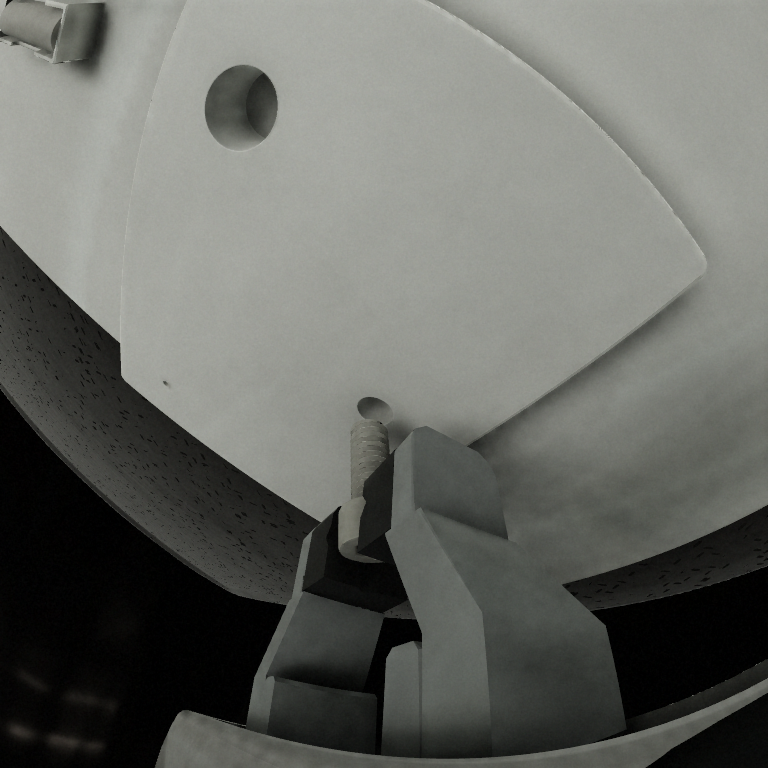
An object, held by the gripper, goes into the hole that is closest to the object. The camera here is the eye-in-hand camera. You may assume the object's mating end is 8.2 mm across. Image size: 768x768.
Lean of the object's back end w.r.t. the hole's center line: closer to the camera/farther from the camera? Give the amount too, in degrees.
Closer, 7 deg
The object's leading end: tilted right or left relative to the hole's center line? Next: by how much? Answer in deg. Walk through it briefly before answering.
Leading end at (369, 431)
10 mm back along its center line: (370, 467)
If it were straight, that would be at (352, 466)
The difference has a component of 17.1 px right
At about 4.93 px/mm, that's 17.1 / 4.93 = 3.5 mm
Its back end leans asin(3.5 / 10) = 20° that way, so its leading end points left
Answer: Left, 20 deg
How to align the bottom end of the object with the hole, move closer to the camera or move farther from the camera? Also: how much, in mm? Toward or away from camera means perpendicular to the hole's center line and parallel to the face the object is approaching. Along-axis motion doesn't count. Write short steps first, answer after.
Leading end at (369, 431), hole at (374, 411)
Gap along the axis ≈ 8.9 mm
Pushed straight in, it lands at (381, 404)
Its miss has a component of 9.7 px closer to the camera
Scale that way ≈ 2.79 px/mm
Offset = 9.7 / 2.79 = 3.5 mm
Answer: Farther, 3.5 mm
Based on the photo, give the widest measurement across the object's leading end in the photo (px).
37 px
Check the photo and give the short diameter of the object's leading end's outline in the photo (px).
25 px
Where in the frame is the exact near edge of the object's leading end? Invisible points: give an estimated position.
(374, 418)
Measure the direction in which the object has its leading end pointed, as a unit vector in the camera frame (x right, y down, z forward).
[-0.06, -0.66, 0.75]
